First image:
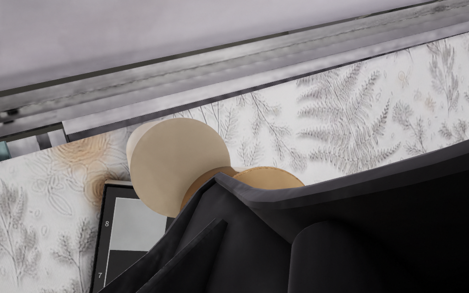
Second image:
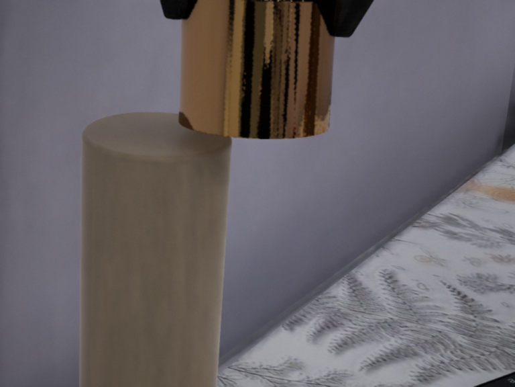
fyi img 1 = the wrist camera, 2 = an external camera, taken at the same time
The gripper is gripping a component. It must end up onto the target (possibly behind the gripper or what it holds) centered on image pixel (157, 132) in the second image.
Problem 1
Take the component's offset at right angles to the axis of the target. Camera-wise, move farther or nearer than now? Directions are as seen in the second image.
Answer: Farther
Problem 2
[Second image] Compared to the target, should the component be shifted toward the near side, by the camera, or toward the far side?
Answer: Toward the far side, 3.4 mm.
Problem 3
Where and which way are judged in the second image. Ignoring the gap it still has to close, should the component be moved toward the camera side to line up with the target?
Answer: No
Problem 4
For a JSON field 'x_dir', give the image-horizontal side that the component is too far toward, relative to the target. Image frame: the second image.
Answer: right
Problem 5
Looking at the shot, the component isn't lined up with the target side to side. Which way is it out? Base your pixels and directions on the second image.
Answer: Right
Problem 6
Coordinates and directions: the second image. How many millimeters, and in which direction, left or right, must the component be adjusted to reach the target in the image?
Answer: 27.4 mm, left
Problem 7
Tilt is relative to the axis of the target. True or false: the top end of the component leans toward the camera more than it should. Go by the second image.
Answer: False
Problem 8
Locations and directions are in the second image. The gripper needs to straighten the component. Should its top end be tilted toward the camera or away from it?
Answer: toward
